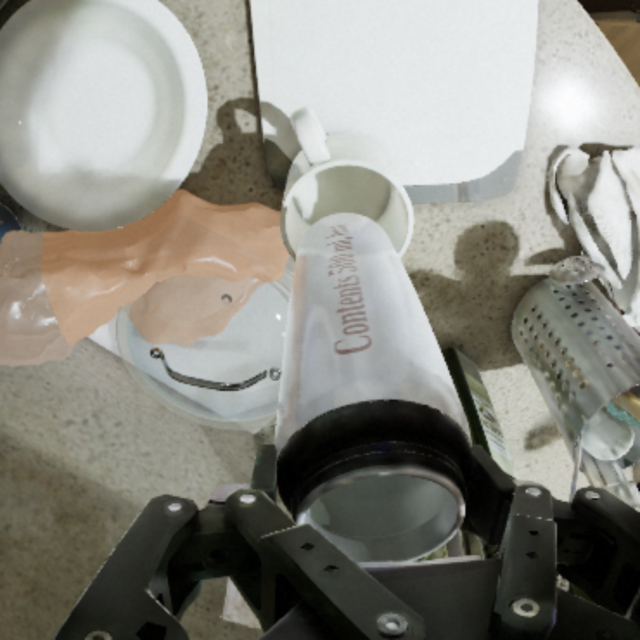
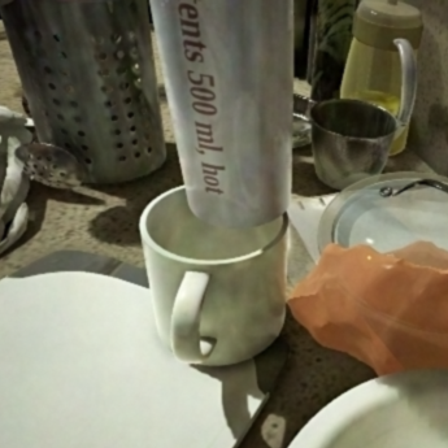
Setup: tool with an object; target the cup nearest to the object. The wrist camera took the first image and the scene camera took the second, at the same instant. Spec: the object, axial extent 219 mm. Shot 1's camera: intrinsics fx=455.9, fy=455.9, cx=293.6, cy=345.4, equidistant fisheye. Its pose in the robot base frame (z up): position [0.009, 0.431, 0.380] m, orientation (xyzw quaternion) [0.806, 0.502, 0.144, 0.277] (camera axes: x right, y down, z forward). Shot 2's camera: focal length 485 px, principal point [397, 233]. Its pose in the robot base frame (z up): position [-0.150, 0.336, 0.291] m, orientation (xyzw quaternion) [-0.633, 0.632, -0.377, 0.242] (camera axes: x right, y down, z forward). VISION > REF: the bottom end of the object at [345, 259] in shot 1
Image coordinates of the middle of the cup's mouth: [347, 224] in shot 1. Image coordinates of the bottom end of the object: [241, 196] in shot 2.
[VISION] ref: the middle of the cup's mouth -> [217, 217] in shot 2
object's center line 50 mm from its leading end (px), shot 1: [350, 289]
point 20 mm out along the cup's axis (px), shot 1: [349, 235]
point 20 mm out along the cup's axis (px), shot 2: [215, 192]
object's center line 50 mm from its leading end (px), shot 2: [235, 134]
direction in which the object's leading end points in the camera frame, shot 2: [-0.14, 0.75, 0.65]
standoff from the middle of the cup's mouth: 3.3 mm
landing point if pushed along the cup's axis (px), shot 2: [241, 200]
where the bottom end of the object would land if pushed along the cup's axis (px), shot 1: [345, 257]
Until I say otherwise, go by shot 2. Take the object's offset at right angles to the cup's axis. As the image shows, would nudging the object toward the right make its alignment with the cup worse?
Yes
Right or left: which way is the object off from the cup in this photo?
It's off to the right.
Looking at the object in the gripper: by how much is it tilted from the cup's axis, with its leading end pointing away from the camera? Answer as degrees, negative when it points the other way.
3
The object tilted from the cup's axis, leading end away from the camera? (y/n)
yes
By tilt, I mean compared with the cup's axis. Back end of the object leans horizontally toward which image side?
Left
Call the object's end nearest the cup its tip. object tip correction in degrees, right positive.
-3
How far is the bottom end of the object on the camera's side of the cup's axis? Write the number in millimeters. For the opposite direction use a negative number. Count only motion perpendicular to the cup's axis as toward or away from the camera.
-19.4
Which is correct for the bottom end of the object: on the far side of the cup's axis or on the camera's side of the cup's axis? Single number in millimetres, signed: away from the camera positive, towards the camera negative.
19.4
